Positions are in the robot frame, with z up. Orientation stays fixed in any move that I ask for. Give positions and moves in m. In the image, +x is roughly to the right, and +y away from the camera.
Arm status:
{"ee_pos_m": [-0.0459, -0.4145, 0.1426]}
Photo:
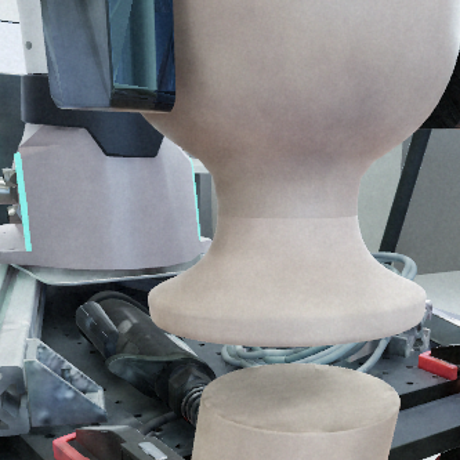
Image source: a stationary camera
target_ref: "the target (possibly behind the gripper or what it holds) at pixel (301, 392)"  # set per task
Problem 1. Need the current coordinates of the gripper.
[-0.0459, -0.4145, 0.1426]

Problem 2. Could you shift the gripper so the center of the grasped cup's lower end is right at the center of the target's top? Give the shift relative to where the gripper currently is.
[0.0020, -0.0009, -0.0121]
